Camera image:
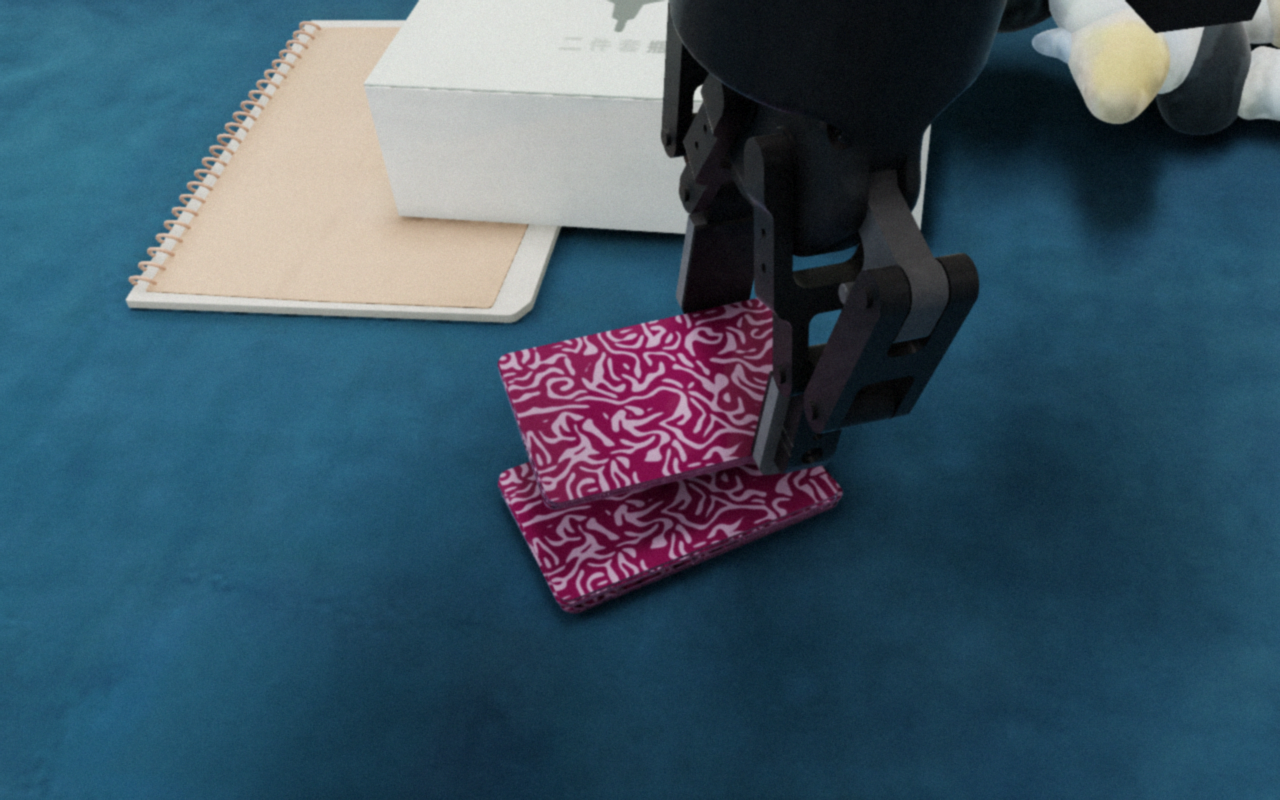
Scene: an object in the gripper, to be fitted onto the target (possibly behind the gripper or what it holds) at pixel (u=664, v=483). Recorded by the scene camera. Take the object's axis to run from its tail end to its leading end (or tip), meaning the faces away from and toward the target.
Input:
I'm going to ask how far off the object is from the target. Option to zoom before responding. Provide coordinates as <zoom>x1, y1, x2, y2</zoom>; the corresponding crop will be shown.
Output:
<zoom>400, 180, 970, 750</zoom>
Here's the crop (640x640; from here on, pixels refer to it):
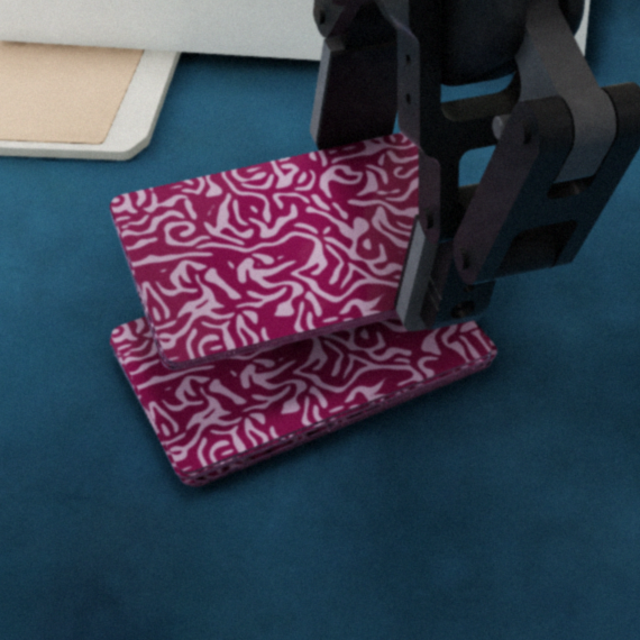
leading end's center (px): (297, 249)
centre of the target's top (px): (297, 341)
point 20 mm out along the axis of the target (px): (289, 286)
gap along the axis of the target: 19 mm
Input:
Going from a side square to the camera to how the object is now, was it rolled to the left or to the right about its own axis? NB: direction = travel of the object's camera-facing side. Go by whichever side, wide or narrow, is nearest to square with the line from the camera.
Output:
right
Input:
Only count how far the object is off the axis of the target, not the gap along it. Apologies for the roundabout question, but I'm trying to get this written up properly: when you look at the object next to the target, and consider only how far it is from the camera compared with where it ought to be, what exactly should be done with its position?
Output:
Move it closer to the camera
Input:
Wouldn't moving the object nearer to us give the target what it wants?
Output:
Yes
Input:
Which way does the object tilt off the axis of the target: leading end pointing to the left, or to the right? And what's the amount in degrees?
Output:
left, 7°
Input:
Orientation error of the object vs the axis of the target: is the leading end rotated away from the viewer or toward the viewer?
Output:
away
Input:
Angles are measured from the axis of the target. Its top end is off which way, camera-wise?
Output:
Toward the camera.
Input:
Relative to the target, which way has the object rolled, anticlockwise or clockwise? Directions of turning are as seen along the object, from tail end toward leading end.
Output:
clockwise
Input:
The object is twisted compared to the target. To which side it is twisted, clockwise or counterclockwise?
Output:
Clockwise
